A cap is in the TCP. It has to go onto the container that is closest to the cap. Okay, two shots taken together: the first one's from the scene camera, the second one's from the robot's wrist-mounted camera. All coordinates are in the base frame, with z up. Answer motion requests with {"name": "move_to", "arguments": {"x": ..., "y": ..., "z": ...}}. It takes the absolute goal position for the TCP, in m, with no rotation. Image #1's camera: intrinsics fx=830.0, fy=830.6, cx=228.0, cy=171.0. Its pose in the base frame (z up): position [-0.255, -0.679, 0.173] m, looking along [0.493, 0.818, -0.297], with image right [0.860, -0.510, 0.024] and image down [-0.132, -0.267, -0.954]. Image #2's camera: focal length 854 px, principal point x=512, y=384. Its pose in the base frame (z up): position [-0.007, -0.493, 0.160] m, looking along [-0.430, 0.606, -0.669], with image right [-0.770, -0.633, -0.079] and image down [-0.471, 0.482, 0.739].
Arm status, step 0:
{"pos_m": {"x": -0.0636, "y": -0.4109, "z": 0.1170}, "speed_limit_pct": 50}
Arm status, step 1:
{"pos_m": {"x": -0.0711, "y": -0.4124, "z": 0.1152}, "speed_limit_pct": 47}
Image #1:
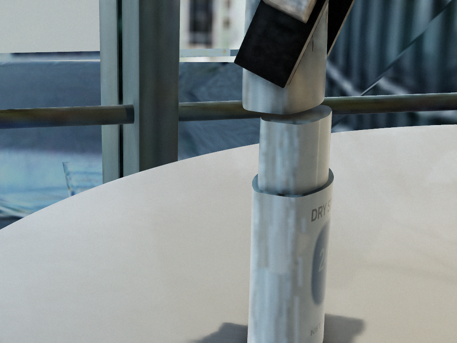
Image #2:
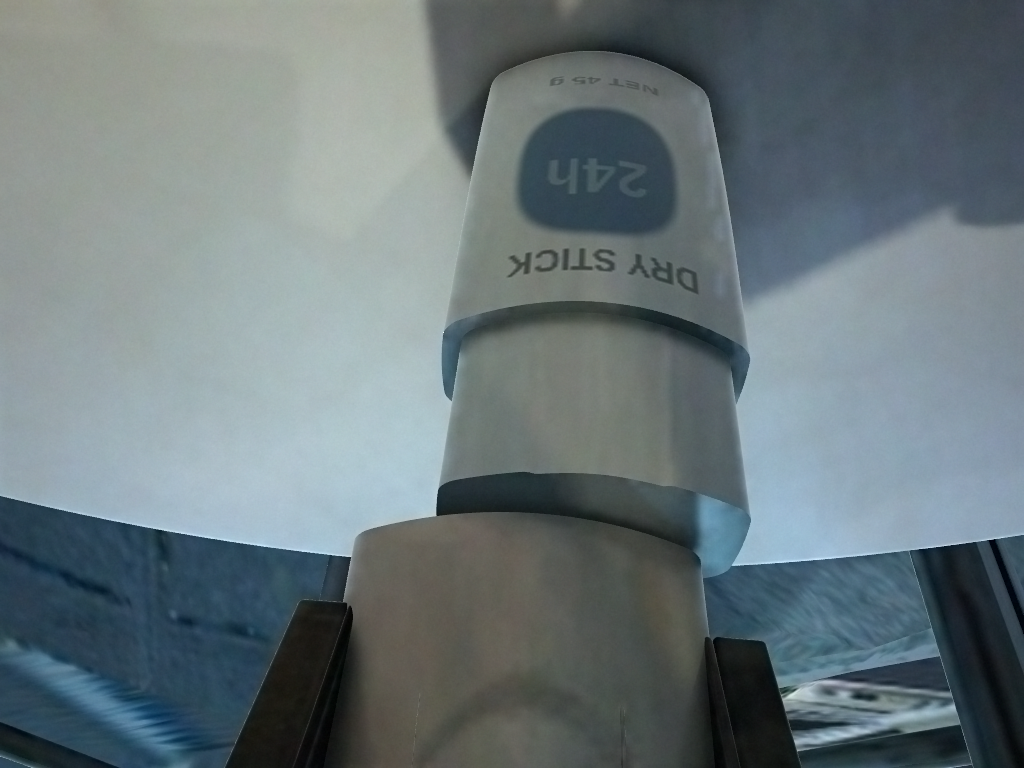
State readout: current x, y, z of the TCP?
{"x": -0.0711, "y": -0.4124, "z": 0.1152}

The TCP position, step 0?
{"x": -0.0636, "y": -0.4109, "z": 0.1170}
